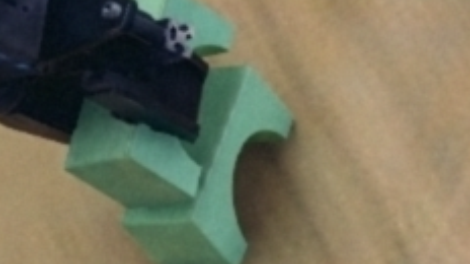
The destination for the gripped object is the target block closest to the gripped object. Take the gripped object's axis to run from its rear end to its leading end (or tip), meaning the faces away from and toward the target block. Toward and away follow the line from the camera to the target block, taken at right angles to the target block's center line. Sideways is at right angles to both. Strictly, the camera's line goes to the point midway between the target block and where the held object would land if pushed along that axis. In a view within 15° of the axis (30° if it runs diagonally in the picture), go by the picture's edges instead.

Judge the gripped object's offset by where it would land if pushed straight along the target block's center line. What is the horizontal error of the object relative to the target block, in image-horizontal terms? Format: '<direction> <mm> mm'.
right 5 mm
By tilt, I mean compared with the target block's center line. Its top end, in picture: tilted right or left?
left
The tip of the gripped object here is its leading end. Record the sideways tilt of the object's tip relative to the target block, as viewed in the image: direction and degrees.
Right, 14°
